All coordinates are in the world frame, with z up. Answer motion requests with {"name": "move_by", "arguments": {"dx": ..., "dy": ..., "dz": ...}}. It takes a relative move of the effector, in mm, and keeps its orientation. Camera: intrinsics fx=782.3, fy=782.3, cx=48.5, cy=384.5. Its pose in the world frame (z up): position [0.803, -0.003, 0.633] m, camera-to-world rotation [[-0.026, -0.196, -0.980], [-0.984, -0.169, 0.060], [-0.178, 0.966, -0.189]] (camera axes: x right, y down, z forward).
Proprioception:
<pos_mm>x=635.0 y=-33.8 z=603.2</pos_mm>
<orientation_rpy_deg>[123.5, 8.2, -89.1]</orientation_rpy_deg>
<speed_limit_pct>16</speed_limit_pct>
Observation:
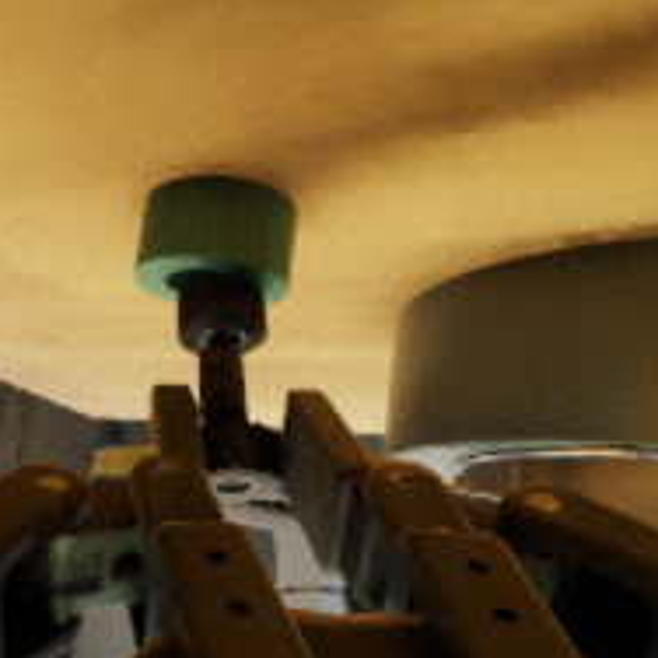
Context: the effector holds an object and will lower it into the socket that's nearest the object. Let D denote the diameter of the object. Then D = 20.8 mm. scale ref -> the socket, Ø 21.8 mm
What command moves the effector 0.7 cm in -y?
{"name": "move_by", "arguments": {"dx": 0.0, "dy": -7.0, "dz": 0.0}}
